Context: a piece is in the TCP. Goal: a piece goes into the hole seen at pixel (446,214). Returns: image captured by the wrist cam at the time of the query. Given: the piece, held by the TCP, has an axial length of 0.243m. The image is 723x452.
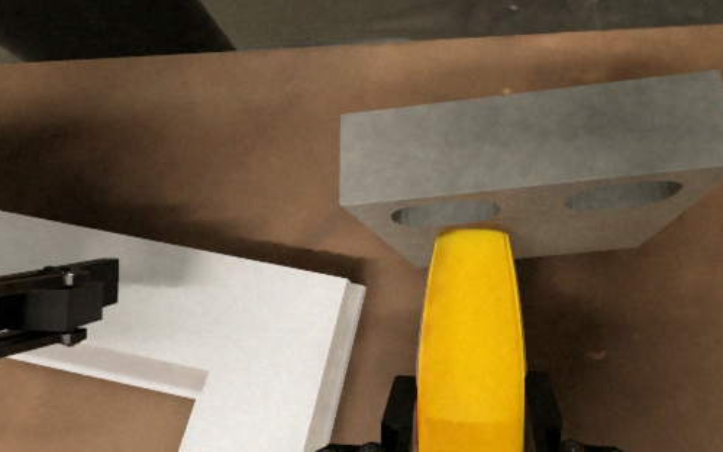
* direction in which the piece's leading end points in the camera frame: [0.02, -0.89, 0.46]
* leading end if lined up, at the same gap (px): (446, 218)

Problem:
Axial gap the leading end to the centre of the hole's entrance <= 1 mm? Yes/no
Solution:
yes

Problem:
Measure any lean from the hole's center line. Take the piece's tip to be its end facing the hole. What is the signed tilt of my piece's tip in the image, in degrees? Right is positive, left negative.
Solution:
5°

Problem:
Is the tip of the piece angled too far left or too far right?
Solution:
Too far right
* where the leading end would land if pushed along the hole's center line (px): (471, 228)
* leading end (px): (472, 230)
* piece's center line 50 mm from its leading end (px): (471, 396)

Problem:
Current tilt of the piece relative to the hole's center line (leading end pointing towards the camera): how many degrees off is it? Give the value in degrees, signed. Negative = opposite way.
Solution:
-6

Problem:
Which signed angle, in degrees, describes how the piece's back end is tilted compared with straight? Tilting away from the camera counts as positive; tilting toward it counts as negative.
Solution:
-6°
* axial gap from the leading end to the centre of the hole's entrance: 1 mm

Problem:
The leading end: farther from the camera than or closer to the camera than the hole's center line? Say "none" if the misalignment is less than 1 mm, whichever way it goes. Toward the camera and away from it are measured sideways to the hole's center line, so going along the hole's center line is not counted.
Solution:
farther

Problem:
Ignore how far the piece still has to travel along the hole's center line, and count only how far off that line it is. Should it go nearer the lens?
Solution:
Yes
